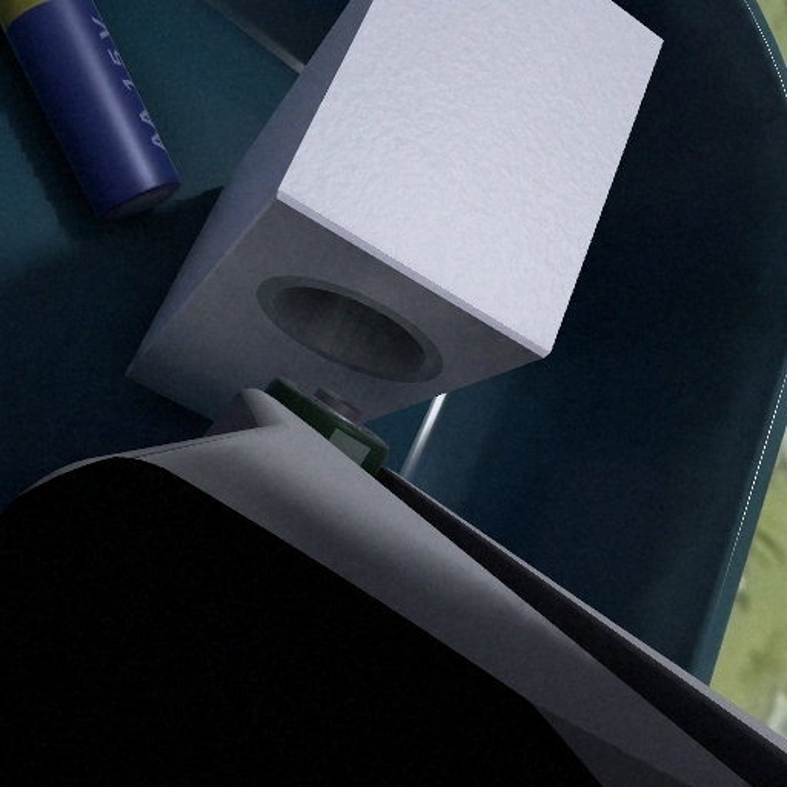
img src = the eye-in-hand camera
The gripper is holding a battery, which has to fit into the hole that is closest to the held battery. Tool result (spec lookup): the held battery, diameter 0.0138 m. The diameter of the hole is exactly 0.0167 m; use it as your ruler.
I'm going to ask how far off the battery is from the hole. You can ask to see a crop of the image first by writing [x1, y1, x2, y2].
[210, 140, 570, 500]
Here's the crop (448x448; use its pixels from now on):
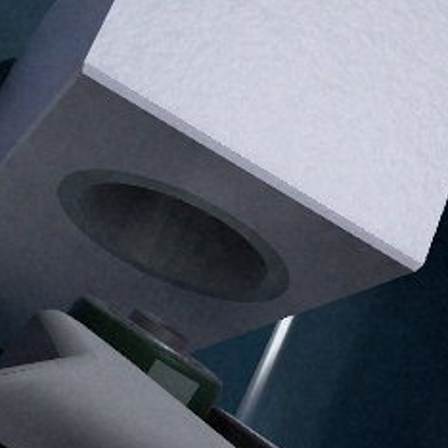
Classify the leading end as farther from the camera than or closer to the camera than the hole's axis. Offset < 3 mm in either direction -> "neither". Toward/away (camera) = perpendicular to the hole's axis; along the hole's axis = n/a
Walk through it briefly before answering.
Leading end at (163, 322), hole at (172, 240)
Gap along the axis ≈ 6.6 mm
Pushed straight in, it lands at (194, 252)
Its miss has a component of 1.6 px farther from the camera
Scale that way ≈ 4.45 px/mm
Offset = 1.6 / 4.45 = 0.4 mm
Final answer: neither
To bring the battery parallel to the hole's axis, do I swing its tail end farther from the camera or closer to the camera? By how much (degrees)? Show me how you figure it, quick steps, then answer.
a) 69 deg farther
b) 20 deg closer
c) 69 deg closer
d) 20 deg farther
If it were straight, the battery would be seen about 72° from end-on
It's seen about 92° from end-on
Its tail end leans 92 - 72 = 20° farther from the camera, so its leading end points closer to the camera
Final answer: b
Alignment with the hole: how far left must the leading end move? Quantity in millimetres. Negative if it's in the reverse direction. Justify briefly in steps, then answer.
Leading end at (163, 322), hole at (172, 240)
Gap along the axis ≈ 6.6 mm
Pushed straight in, it lands at (194, 252)
Its miss has a component of 25.0 px right
Scale that way ≈ 12.25 px/mm
Offset = 25.0 / 12.25 = 2.0 mm
Final answer: 2.0
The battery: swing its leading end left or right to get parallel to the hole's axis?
Left
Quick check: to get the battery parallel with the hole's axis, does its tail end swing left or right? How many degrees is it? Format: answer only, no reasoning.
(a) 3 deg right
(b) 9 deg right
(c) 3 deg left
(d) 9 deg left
b
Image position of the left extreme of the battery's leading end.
(97, 279)
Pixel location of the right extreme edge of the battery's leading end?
(230, 365)
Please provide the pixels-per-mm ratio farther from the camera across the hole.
4.5
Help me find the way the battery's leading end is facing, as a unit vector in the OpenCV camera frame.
[0.54, -0.84, -0.01]
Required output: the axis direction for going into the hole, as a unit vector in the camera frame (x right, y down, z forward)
[0.37, -0.87, 0.33]
